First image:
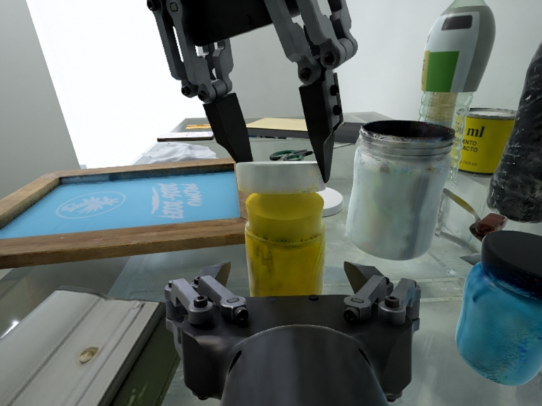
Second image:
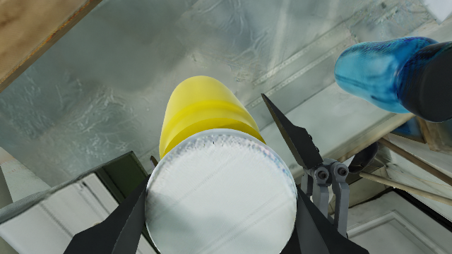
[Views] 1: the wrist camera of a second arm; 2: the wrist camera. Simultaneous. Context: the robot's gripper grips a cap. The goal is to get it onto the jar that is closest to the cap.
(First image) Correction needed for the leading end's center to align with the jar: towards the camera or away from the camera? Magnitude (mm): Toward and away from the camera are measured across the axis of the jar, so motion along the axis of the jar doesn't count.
Away, 4.0 mm

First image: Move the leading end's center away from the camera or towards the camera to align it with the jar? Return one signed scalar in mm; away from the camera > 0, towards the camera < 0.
+4.0

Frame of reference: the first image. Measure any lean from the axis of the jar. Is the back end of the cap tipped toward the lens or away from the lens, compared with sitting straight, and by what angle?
Away from the lens, 16°

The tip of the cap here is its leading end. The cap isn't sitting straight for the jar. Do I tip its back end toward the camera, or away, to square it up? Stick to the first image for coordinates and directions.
Toward

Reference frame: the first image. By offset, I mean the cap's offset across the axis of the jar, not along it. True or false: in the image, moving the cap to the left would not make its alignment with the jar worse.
False

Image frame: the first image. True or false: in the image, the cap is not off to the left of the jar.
False

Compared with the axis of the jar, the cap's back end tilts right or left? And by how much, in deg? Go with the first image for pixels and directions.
0°
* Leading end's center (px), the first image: [281, 188]
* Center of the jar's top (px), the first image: [284, 200]
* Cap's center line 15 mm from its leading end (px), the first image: [281, 165]
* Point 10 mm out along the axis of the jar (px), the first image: [284, 187]
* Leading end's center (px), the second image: [221, 192]
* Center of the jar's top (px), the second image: [217, 170]
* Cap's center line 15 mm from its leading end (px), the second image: [222, 206]
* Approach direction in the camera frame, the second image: [-0.17, -0.34, 0.93]
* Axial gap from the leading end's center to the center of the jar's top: 11.2 mm
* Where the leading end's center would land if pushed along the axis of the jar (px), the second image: [217, 178]
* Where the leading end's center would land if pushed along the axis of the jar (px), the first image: [281, 203]

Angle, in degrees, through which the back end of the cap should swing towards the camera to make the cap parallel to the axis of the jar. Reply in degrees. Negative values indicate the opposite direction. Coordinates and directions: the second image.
-16

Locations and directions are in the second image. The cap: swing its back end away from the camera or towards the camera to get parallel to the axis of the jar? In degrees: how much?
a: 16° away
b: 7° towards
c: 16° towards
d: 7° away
a
